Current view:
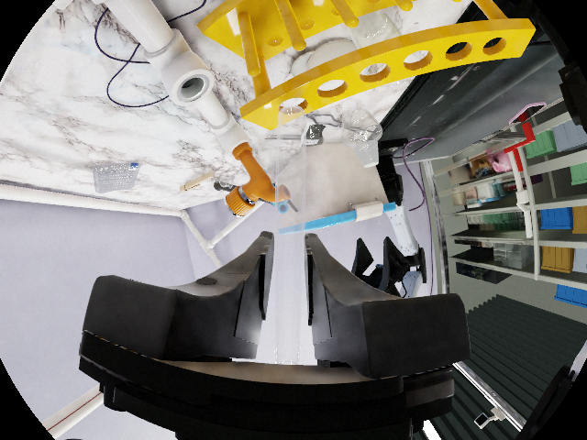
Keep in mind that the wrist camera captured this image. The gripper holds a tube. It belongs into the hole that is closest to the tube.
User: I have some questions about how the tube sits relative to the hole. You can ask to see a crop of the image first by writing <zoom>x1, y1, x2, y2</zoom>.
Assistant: <zoom>190, 60, 350, 220</zoom>
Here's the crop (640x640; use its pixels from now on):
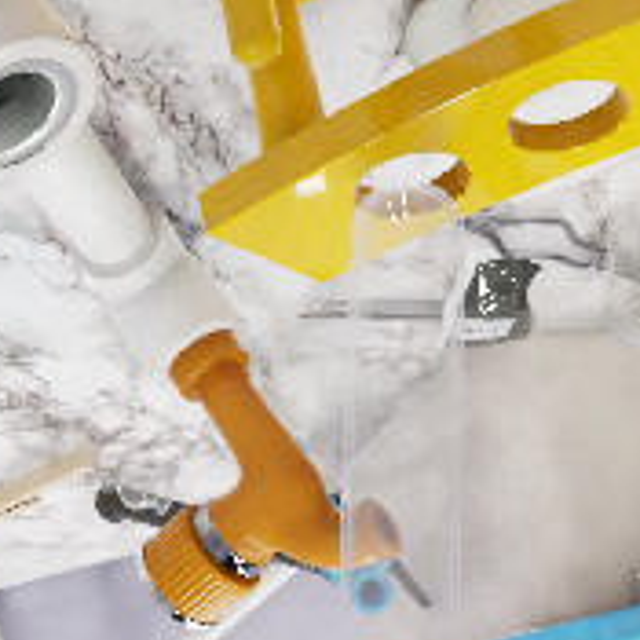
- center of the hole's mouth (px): (413, 187)
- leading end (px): (409, 184)
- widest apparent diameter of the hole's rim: 119 px
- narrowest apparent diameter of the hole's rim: 58 px
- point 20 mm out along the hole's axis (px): (437, 278)
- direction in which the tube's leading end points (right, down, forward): [0.02, -1.00, -0.07]
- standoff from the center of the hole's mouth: 4.7 mm
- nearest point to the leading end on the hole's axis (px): (418, 207)
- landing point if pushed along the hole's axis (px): (403, 163)
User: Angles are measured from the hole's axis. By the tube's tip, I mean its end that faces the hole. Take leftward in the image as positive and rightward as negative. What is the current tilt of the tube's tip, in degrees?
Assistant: -14°
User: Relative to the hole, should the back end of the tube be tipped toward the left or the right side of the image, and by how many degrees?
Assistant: Toward the right side, 14 degrees
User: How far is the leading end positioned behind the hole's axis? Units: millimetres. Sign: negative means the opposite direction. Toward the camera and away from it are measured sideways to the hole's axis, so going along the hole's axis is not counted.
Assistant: -9.1
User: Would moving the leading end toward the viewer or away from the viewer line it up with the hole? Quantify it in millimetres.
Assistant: away, 9.1 mm
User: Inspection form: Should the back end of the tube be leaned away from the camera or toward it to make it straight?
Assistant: The back end should be leaned 5° toward the camera.
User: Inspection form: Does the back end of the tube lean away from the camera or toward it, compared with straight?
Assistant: The back end leans 5° away from the camera.
